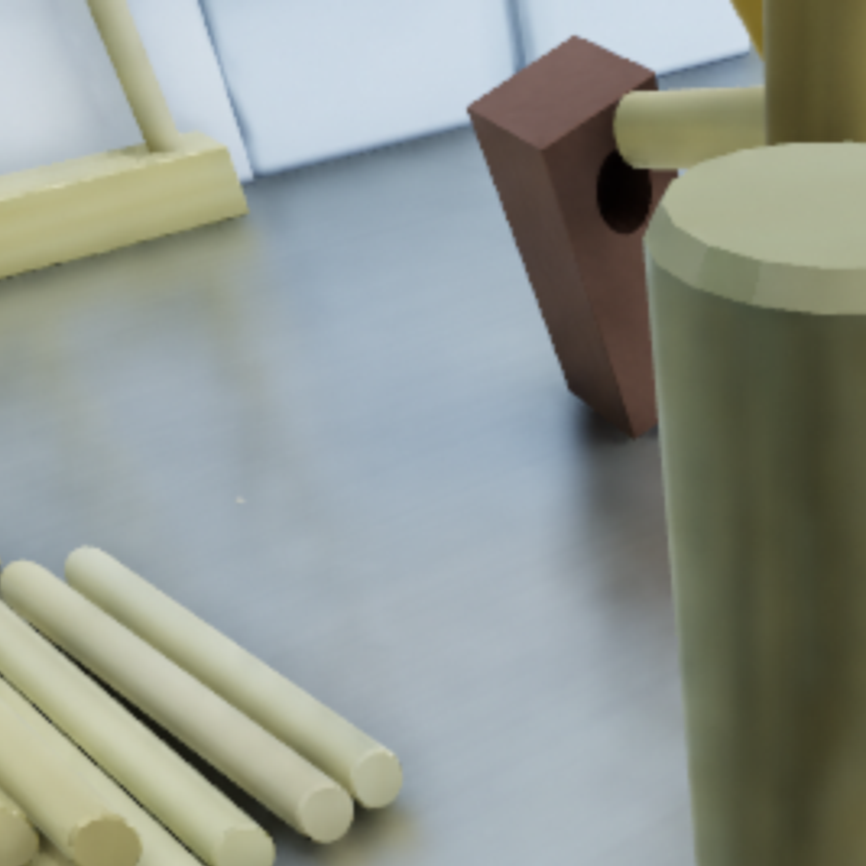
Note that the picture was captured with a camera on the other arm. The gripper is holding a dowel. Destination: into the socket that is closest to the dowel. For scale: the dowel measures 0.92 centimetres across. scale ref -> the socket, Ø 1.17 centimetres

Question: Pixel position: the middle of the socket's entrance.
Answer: (624, 192)

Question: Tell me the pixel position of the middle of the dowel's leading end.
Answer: (635, 131)

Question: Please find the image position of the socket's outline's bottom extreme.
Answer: (616, 233)

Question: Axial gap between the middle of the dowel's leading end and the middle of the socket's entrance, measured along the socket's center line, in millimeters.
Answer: 5.1 mm

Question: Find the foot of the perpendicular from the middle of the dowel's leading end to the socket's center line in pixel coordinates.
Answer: (638, 200)

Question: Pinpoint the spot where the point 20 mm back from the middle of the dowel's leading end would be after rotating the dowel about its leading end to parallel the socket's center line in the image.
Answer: (696, 162)

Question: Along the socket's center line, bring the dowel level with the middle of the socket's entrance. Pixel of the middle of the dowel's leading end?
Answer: (620, 123)

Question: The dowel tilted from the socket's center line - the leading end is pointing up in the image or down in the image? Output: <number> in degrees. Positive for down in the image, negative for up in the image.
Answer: 10

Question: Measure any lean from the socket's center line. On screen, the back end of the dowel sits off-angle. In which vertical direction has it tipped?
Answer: Up

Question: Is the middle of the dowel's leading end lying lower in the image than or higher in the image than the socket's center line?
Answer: Higher

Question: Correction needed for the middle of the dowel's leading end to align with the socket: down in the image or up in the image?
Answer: Down

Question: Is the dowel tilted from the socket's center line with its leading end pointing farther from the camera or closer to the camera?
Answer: Farther

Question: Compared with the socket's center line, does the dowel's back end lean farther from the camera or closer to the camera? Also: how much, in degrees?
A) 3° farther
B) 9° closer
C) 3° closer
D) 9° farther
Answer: C

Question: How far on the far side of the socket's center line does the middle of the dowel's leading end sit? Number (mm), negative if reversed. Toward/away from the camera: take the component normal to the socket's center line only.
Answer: -3.3

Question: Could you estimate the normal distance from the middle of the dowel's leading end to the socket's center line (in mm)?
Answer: 8.8
